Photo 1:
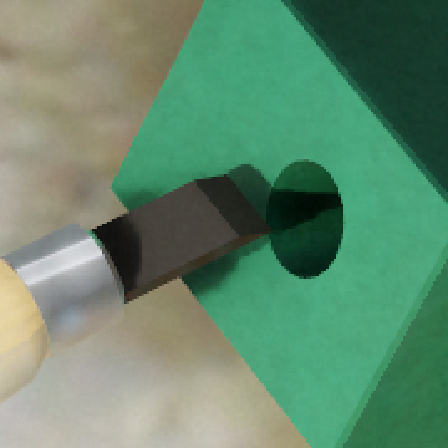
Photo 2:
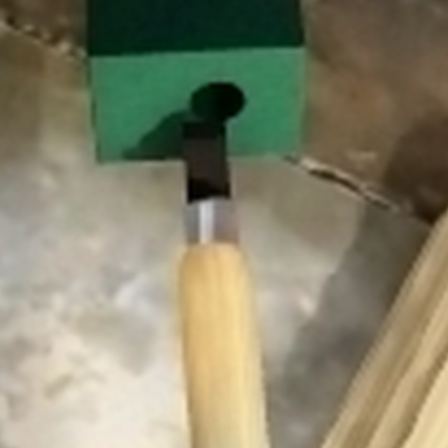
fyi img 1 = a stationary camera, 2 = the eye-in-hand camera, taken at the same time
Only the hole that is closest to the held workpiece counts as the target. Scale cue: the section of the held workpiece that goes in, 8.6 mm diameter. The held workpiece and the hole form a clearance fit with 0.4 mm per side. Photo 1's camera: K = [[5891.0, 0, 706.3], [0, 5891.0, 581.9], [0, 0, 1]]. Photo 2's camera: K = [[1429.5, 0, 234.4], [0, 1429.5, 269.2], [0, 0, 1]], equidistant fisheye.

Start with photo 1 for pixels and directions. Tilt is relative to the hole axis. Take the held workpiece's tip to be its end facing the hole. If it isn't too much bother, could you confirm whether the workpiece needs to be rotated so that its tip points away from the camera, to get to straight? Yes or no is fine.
Yes
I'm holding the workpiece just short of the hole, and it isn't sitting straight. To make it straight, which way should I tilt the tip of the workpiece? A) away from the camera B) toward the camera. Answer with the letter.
A
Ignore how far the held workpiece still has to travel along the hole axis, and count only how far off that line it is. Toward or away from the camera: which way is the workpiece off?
Away from the camera
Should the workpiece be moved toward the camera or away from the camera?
toward the camera
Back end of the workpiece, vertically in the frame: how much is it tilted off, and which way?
24°, down
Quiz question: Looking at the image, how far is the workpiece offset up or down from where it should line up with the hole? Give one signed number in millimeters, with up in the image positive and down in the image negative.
+1.6 mm
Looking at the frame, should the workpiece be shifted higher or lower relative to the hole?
Lower
